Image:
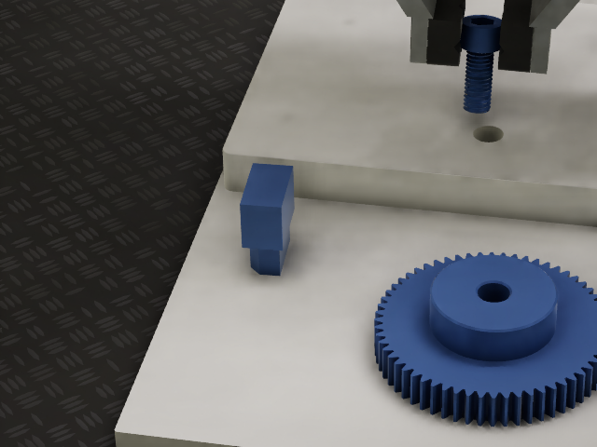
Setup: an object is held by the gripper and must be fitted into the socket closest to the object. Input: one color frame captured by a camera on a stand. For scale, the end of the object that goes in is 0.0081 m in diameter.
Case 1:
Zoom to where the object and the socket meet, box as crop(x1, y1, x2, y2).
crop(380, 10, 580, 210)
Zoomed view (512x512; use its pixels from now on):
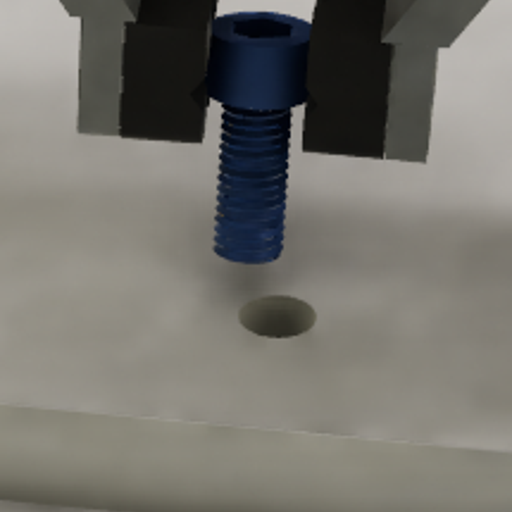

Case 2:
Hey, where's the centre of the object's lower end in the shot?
(247, 252)

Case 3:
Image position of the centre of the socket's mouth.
(277, 315)

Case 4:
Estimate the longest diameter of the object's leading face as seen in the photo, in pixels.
71

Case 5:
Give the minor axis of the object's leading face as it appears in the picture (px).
26

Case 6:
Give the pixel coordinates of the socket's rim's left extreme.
(238, 314)

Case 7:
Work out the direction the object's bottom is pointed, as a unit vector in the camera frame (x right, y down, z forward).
[-0.03, 0.91, 0.42]

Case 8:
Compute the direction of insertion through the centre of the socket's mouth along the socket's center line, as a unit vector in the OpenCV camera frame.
[0.02, 0.81, 0.58]

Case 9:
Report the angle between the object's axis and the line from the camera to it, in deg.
69

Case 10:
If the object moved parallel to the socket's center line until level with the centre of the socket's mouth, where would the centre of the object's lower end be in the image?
(247, 280)

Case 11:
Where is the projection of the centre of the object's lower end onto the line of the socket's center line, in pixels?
(278, 287)

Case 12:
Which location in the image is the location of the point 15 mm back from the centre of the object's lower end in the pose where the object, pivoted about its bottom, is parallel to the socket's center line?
(251, 142)

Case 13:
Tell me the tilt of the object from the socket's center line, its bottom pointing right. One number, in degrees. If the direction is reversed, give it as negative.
-2

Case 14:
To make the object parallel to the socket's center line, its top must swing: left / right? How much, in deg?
2° left

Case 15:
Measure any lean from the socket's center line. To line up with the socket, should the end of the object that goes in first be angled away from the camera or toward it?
away

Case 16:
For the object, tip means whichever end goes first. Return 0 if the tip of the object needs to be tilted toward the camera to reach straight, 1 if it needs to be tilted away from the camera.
1

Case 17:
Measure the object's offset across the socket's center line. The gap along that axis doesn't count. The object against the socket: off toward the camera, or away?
away

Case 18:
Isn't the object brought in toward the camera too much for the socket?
No
